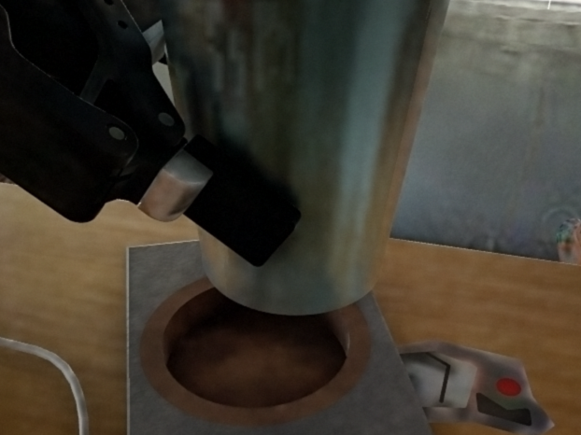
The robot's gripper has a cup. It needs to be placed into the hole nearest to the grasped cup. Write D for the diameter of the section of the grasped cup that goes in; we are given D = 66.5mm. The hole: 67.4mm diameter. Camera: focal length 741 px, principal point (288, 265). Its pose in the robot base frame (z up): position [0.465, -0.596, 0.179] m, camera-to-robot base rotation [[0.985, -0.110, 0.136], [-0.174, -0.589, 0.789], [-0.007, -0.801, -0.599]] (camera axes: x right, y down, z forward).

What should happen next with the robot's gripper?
Move the cup 13.8 mm left and 16.1 mm to the near side. Then guide it straight in.
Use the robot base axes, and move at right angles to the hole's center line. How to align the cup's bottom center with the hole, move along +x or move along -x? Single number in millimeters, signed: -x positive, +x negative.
16.0
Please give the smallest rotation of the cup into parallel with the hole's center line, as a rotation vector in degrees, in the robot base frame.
[0, -2, 0]
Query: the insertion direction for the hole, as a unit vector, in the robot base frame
[0.00, 0.00, -1.00]
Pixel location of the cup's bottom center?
(293, 257)
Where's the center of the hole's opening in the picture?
(256, 336)
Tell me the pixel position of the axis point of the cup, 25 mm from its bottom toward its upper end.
(295, 197)
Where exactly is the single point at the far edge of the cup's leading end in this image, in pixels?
(290, 208)
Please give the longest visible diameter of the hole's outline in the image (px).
188
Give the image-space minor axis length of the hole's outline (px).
128
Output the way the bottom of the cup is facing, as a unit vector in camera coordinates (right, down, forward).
[-0.03, 0.80, 0.60]
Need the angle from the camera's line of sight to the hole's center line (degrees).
47.7
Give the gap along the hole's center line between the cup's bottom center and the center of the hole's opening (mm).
23.1
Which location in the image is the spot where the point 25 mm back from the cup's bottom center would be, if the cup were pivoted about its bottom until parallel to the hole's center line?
(292, 197)
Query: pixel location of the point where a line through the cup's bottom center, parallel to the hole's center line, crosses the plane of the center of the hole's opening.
(293, 307)
